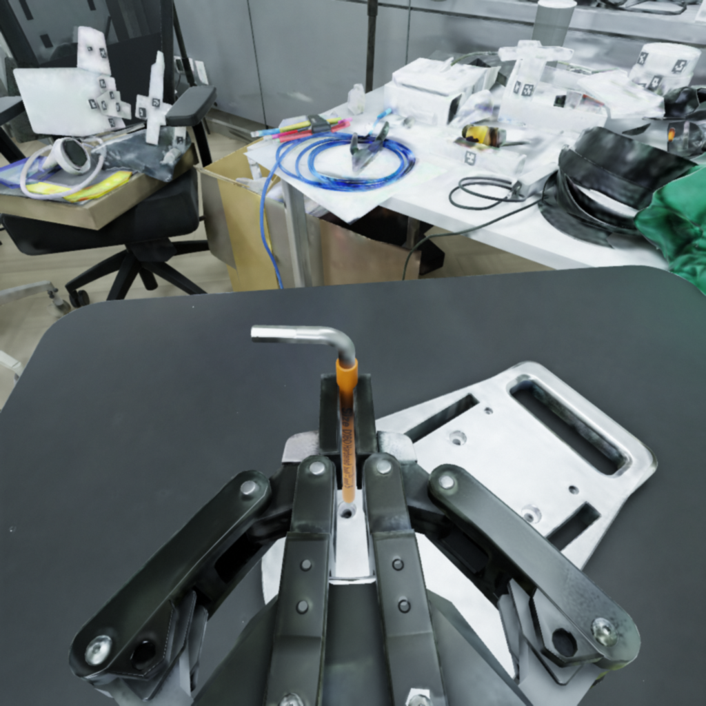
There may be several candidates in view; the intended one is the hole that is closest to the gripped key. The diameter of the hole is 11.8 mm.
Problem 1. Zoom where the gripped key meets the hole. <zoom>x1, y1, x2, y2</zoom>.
<zoom>290, 460, 400, 570</zoom>
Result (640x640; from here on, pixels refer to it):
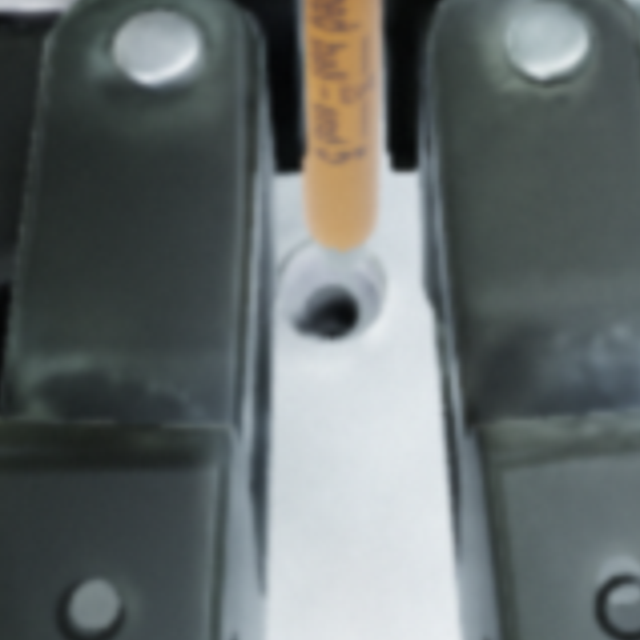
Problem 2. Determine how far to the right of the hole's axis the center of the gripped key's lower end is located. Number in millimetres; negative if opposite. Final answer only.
1.4
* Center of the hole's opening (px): (330, 288)
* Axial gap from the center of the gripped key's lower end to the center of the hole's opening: 31.0 mm
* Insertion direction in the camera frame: [0.01, 0.69, 0.73]
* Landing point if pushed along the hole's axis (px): (347, 372)
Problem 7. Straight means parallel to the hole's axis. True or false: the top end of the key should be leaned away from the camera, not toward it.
True
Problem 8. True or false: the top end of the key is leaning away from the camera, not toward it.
False
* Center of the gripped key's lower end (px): (342, 252)
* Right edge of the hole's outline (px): (382, 285)
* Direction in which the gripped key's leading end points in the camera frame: [0.00, 0.62, 0.79]
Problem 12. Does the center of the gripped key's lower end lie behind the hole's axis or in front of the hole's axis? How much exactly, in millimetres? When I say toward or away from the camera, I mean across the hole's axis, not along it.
In front, 9.9 mm
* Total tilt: 5.1°
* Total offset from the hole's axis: 10.0 mm
